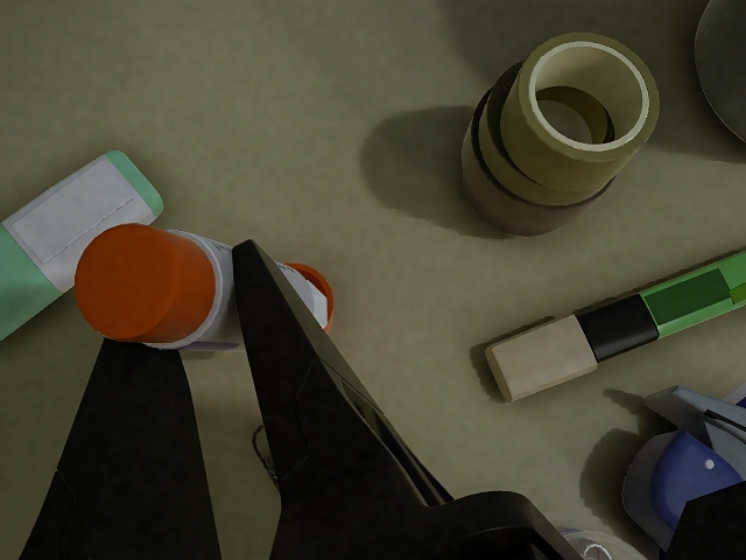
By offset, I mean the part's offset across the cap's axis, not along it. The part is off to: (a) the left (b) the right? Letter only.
b
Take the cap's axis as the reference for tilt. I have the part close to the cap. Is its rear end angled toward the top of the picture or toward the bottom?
Bottom
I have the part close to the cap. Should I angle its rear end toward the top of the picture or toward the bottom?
Top
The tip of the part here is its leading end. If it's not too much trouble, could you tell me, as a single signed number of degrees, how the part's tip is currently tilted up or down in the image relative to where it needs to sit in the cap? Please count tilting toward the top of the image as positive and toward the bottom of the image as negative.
+10°
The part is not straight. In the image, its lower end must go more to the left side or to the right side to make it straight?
left
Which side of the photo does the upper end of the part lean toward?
The left.
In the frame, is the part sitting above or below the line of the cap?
Below
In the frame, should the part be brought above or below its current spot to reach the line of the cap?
Above
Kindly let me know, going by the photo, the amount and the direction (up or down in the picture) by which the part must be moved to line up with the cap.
Up, 4.1 mm
